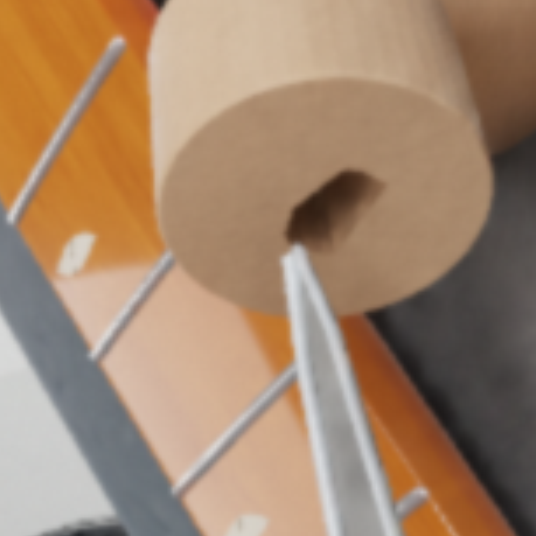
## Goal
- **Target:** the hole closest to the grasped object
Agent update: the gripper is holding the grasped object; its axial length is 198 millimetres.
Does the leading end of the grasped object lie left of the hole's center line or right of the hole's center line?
left
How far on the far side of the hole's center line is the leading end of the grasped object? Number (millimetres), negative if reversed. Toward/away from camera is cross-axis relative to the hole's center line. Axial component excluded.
-4.0
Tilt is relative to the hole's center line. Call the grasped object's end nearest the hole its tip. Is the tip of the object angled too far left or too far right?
Too far left
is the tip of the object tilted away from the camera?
no
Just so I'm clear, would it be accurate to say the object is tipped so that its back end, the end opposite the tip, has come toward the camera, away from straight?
No
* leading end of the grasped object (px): (293, 253)
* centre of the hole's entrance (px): (329, 211)
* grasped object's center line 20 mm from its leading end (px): (335, 431)
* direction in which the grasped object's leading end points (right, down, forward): [-0.25, -0.82, 0.52]
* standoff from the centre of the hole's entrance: 8.7 mm
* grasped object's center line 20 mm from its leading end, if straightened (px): (317, 427)
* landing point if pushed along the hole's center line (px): (284, 188)
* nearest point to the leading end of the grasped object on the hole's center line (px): (340, 275)
